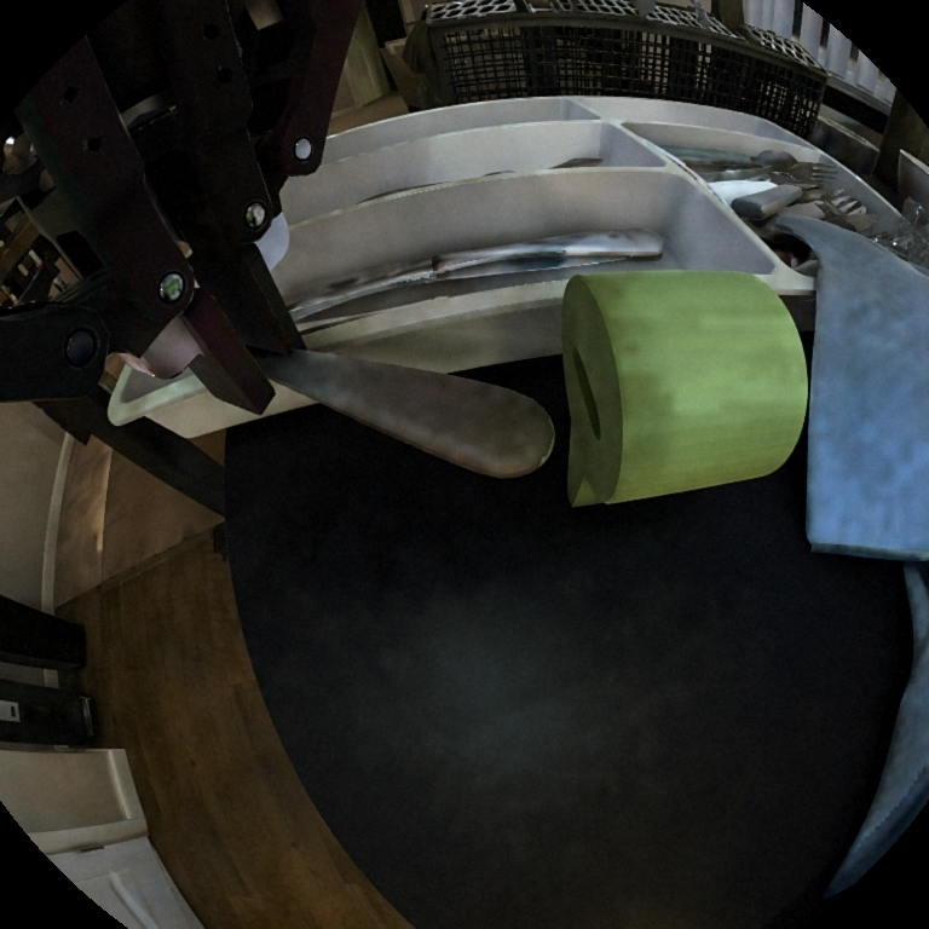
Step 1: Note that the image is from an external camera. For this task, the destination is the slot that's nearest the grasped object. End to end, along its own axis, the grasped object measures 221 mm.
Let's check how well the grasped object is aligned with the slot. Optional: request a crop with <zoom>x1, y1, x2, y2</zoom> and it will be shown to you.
<zoom>320, 290, 700, 670</zoom>
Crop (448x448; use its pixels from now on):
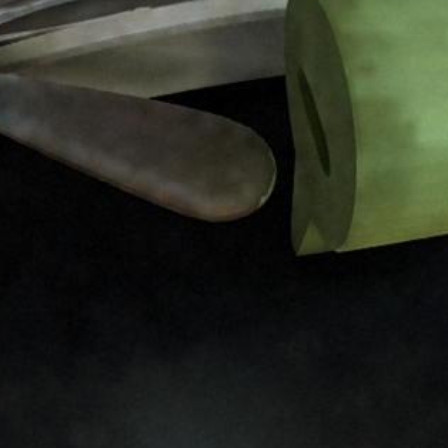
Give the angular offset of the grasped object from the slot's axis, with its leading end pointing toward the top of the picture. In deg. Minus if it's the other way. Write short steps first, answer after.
Leading end at (273, 186)
50 mm back along its center line: (28, 107)
If it were straight, that would be at (5, 223)
The difference has a component of 112.8 px toward the top of the picture
At about 5.13 px/mm, that's 112.8 / 5.13 = 22.0 mm
Its rear end leans asin(22.0 / 50) = 26° that way, so its leading end points toward the bottom of the picture
Final answer: -26
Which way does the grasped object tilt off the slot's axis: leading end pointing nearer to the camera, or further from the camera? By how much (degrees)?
nearer, 9°
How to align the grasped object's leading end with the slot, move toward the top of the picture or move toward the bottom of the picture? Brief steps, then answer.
Leading end at (273, 186), slot at (313, 117)
Gap along the axis ≈ 8.2 mm
Pushed straight in, it lands at (319, 179)
Its miss has a component of 62.7 px toward the bottom of the picture
Scale that way ≈ 5.81 px/mm
Offset = 62.7 / 5.81 = 10.8 mm
Final answer: up
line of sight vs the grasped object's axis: 90°
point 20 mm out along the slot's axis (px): (197, 133)
